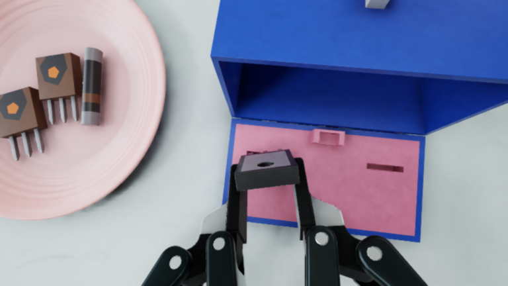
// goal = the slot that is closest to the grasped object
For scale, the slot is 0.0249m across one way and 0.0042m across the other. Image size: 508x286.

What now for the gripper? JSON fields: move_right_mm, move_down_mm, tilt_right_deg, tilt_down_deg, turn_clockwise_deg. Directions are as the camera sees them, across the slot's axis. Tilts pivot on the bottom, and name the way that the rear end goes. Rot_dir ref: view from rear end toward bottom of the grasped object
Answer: {"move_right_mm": -1.2, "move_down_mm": 2.5, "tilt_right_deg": -1, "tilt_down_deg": -16, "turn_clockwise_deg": 14}
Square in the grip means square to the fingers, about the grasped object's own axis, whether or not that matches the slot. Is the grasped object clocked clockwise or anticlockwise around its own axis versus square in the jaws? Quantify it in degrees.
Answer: 2° anticlockwise
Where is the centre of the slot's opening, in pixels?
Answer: (263, 155)
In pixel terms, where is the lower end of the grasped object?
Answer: (265, 151)
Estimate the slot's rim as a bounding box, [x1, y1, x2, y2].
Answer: [246, 150, 281, 159]
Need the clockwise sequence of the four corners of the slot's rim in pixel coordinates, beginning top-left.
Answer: (246, 150), (281, 154), (280, 159), (246, 156)
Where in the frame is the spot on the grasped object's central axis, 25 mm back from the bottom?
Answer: (266, 161)
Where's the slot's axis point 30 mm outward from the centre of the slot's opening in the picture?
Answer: (263, 153)
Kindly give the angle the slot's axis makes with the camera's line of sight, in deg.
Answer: 1
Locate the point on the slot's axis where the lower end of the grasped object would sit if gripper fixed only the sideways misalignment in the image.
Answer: (263, 155)
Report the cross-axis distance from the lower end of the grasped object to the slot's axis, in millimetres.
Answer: 3
